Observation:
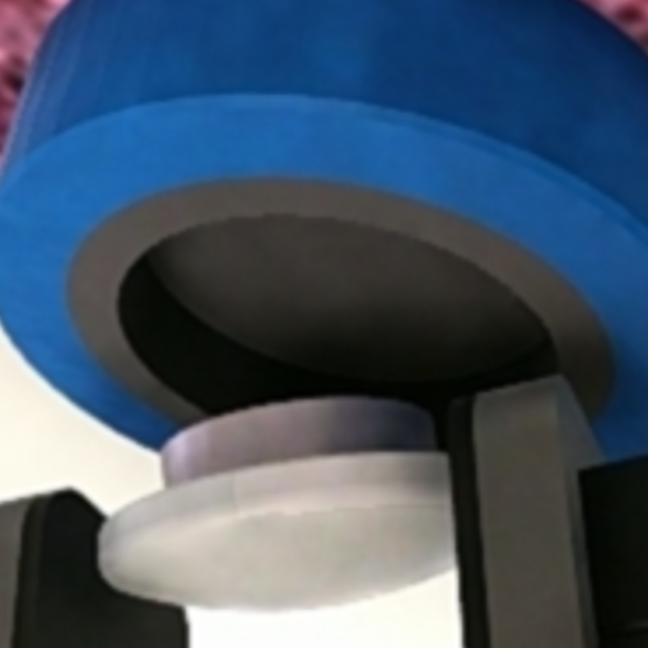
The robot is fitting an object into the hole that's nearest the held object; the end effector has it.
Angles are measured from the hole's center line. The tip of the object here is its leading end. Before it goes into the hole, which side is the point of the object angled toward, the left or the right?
It's angled toward the left.

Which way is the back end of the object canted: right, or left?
It's canted right.

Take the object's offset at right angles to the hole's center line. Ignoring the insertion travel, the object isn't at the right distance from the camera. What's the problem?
It's too far from the camera.

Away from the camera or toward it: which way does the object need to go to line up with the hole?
toward

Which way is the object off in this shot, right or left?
It's off to the left.

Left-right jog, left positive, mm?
-1 mm

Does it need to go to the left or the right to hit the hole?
right

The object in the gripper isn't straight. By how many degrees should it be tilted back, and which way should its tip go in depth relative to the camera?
11°, tip away from the camera
